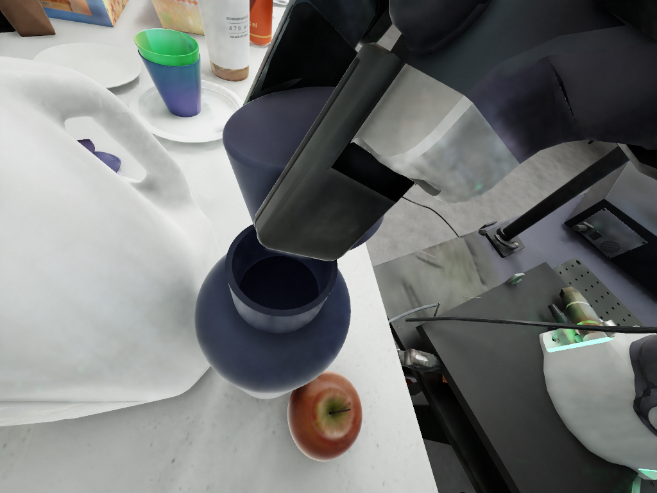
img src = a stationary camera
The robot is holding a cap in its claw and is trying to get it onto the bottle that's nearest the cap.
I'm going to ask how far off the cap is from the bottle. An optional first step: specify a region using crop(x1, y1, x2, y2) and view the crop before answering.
crop(120, 0, 470, 350)
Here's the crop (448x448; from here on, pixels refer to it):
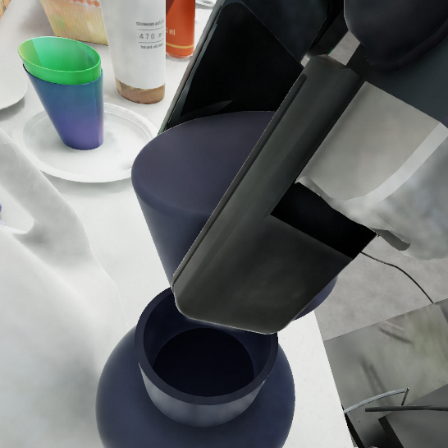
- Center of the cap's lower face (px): (253, 263)
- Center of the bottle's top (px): (210, 335)
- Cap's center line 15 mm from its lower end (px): (249, 211)
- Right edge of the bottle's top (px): (278, 349)
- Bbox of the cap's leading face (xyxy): [169, 214, 338, 331]
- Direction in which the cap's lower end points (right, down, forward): [0.03, 0.62, 0.78]
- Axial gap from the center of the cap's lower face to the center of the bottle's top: 13 mm
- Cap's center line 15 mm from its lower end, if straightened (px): (266, 217)
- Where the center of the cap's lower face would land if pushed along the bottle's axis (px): (245, 293)

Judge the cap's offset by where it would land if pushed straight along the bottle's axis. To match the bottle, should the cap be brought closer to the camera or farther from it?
Closer

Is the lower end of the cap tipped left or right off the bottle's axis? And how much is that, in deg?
Right, 14°

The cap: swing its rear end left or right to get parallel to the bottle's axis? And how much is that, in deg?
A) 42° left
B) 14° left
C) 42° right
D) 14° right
D

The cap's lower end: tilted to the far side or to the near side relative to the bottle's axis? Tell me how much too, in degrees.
Near side, 5°

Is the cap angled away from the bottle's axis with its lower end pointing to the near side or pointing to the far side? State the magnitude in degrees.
Near side, 5°
